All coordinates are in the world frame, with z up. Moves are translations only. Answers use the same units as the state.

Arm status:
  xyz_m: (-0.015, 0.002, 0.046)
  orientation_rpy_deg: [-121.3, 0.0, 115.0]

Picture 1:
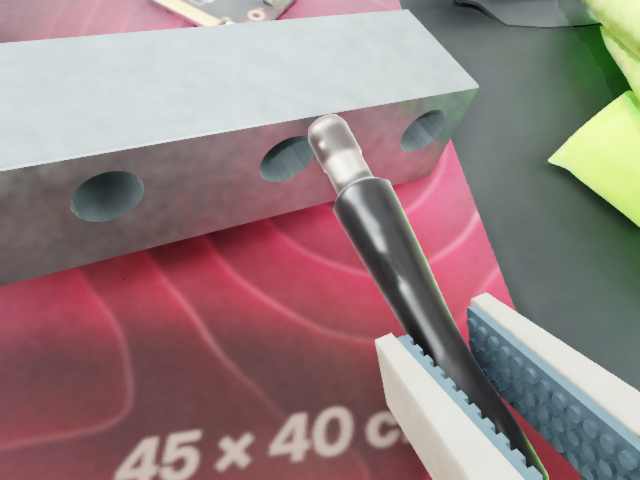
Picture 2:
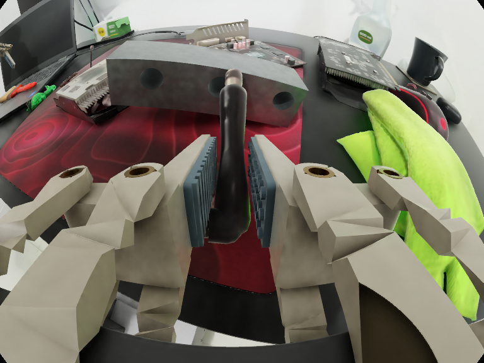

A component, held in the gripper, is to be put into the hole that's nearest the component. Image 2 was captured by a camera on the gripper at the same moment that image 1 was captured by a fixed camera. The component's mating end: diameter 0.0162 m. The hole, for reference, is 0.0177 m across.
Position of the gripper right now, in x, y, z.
(-0.015, 0.002, 0.046)

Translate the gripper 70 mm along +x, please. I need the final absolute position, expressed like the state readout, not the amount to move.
(0.055, 0.002, 0.046)
